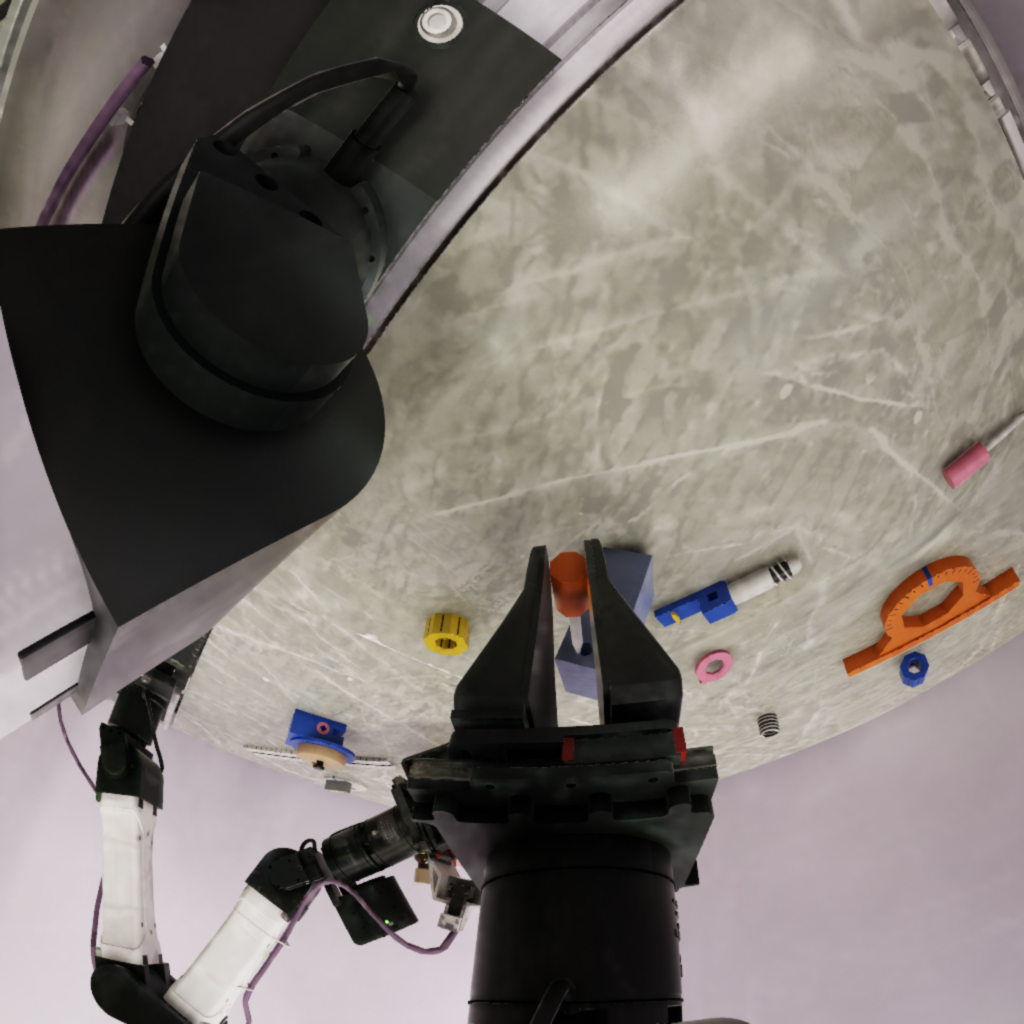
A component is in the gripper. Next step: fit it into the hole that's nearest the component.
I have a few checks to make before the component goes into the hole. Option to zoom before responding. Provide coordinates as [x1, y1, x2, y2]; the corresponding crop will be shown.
[520, 590, 620, 690]
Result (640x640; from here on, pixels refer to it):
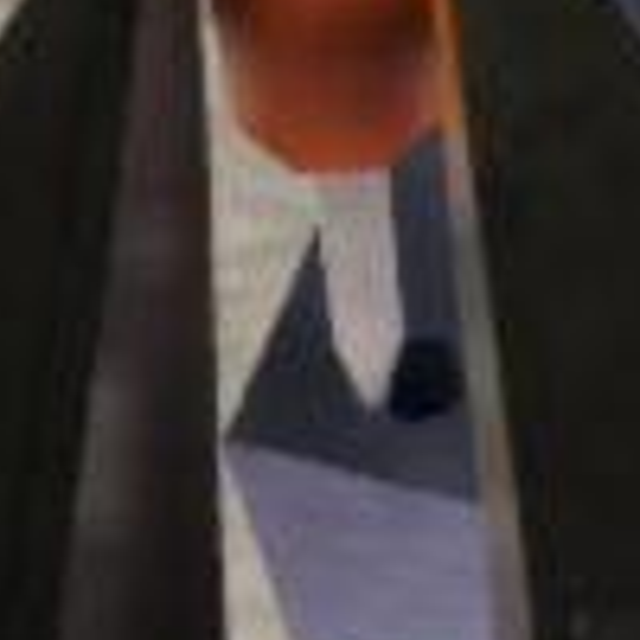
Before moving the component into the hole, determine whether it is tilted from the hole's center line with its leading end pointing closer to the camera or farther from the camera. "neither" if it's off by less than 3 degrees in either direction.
Farther
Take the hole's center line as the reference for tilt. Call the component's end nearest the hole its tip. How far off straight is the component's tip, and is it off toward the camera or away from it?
5°, away from the camera
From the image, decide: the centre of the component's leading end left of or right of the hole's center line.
Left
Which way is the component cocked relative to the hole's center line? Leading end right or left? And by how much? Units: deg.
Left, 4 degrees
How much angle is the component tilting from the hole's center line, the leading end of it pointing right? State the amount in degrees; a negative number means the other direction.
-4
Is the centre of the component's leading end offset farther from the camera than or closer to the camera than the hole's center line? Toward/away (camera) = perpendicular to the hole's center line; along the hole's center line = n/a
Closer
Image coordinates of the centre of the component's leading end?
(374, 396)
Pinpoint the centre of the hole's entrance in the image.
(418, 379)
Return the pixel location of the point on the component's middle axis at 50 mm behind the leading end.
(337, 66)
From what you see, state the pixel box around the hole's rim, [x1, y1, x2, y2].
[370, 337, 467, 421]
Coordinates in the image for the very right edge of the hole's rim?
(466, 367)
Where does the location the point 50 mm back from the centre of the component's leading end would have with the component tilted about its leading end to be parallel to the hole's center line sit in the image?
(275, 21)
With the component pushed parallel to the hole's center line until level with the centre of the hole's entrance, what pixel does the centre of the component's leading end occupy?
(380, 417)
